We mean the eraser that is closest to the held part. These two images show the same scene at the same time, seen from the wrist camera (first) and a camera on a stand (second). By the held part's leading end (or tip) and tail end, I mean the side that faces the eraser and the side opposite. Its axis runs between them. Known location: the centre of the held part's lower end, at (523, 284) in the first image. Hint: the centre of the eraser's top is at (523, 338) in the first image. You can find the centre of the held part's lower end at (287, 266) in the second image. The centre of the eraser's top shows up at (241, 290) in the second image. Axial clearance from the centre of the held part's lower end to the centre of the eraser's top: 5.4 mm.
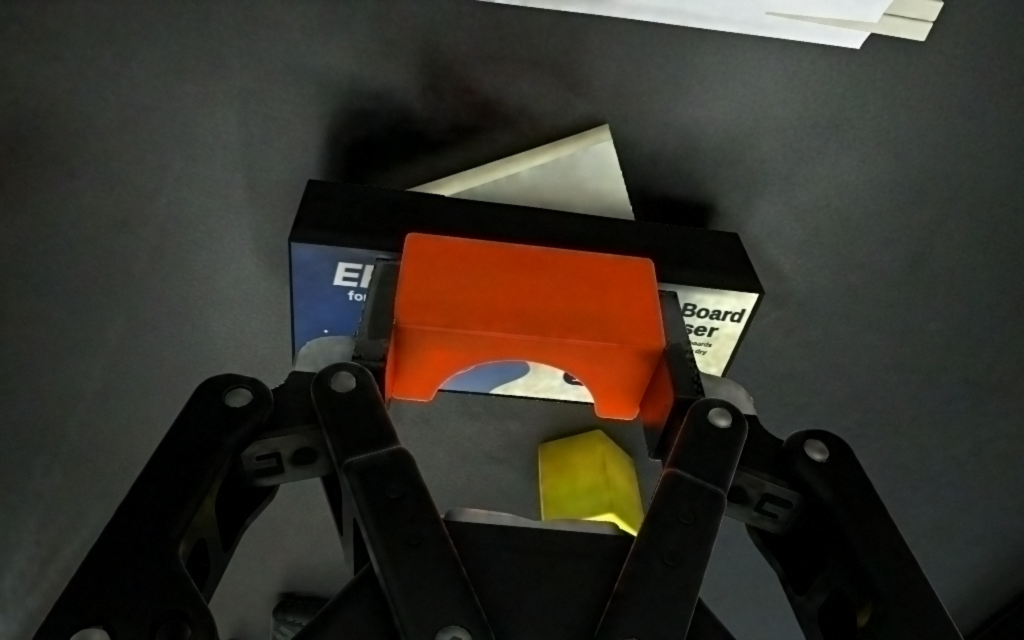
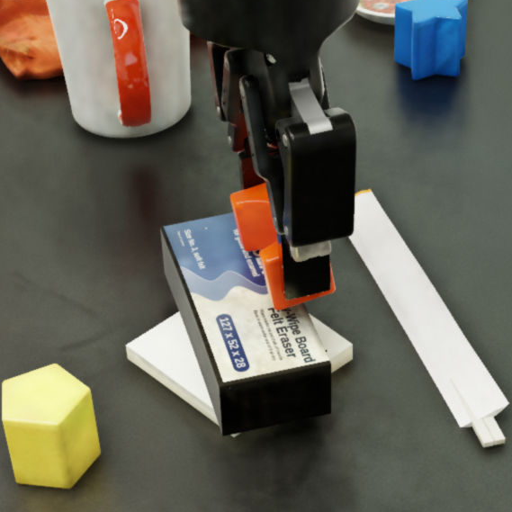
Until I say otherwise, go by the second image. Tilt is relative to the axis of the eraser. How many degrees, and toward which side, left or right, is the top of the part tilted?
8 degrees, left
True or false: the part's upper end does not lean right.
true
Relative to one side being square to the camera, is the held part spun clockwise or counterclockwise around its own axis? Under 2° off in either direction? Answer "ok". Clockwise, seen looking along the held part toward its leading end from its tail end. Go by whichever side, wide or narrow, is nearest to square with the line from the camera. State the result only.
counterclockwise
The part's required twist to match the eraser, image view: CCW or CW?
CW
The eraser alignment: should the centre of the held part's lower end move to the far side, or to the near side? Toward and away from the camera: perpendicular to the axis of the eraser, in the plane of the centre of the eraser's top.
near side
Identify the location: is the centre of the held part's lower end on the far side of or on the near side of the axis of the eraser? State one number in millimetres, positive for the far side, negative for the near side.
9.1
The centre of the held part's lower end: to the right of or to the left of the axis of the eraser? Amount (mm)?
21.8 mm right
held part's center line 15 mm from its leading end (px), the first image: (523, 328)
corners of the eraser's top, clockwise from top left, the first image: (288, 238), (772, 291), (710, 417), (293, 381)
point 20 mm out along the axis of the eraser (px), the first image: (526, 389)
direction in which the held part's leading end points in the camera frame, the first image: [0.02, -0.74, 0.67]
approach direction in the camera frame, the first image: [-0.03, -0.66, 0.75]
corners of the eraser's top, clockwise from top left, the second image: (161, 225), (260, 206), (334, 365), (220, 388)
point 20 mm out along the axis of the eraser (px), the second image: (239, 256)
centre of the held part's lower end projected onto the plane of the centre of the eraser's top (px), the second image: (287, 275)
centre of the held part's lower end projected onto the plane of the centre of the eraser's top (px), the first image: (522, 271)
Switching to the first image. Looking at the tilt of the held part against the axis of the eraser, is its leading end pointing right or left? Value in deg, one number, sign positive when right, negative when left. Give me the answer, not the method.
3
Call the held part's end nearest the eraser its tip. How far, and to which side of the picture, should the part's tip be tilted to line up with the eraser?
3° to the left
